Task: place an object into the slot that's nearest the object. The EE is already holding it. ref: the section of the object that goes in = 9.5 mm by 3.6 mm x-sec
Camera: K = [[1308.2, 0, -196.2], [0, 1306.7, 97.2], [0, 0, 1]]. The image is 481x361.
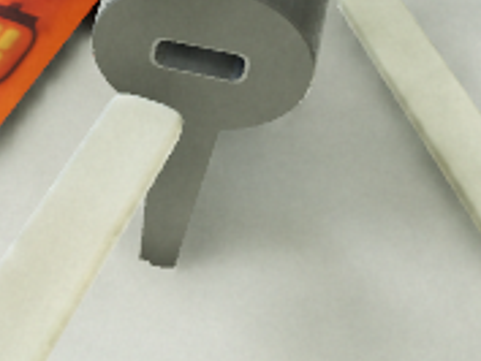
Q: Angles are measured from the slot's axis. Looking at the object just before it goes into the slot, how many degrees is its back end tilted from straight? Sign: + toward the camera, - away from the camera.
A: +11°

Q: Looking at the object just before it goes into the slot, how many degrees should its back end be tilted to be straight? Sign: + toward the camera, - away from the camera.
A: -11°

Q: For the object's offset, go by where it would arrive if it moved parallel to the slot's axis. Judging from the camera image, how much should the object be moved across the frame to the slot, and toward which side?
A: 4.1 mm toward the right

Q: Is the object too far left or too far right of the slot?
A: left

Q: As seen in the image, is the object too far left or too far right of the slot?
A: Too far left

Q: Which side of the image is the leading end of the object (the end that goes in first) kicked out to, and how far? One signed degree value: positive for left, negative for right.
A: -11°

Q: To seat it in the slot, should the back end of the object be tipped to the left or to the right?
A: right

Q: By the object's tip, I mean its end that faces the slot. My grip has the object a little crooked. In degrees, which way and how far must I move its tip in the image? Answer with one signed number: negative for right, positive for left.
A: 11°

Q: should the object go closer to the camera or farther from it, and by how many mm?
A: closer to the camera, 1.5 mm

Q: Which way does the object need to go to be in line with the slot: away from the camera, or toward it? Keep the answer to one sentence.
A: It needs to go toward the camera.
